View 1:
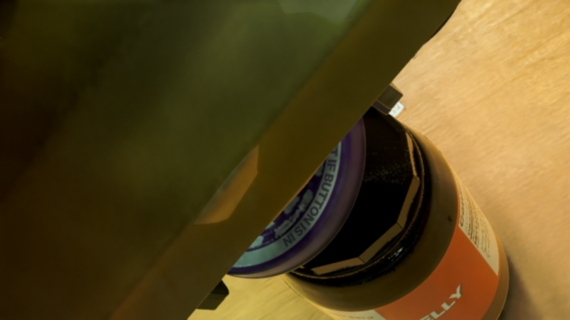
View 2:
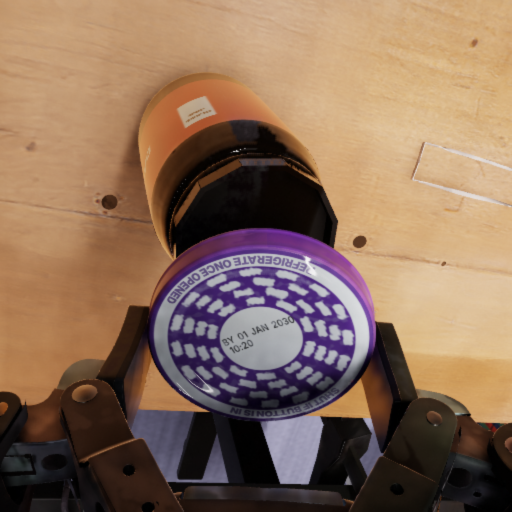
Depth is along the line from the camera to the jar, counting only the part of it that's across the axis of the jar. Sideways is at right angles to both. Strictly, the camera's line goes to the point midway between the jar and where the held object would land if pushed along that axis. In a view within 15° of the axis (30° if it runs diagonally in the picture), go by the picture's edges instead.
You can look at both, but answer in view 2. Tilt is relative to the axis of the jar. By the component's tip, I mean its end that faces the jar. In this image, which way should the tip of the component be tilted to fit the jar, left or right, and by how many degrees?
Left, 14 degrees
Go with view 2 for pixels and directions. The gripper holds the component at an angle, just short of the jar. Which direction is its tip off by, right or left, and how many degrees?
Right, 14 degrees
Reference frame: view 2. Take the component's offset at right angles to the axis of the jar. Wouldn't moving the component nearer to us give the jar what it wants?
Yes
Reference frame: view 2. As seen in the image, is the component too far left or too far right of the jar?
Too far left
